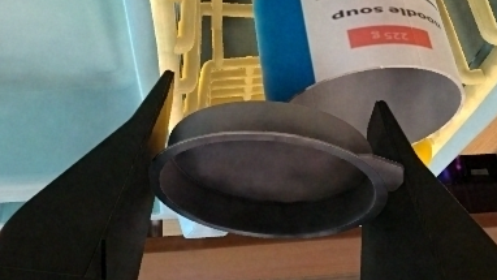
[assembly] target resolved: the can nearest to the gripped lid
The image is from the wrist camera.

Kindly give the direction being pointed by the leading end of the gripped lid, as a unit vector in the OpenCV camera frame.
[0.09, -0.83, 0.55]
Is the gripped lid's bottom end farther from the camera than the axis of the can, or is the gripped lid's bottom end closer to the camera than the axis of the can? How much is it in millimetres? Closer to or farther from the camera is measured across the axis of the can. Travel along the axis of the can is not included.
closer, 13.6 mm
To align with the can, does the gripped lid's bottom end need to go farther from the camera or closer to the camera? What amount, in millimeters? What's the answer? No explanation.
farther, 13.6 mm
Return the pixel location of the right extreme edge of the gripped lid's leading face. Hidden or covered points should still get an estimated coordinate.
(373, 157)
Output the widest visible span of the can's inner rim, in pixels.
192 px
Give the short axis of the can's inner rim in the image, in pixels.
85 px
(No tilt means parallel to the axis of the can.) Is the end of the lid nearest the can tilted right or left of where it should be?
right
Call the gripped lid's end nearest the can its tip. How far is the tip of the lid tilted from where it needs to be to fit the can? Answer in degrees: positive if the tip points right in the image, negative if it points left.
+10°
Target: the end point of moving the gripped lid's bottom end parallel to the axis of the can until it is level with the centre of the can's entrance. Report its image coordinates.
(264, 115)
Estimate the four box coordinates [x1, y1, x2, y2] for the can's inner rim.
[272, 66, 460, 158]
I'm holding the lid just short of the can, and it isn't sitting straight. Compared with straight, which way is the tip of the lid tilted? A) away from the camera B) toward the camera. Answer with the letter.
A
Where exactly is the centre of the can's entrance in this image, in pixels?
(365, 119)
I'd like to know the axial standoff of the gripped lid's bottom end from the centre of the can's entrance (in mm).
14.2 mm
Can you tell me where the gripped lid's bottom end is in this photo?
(269, 158)
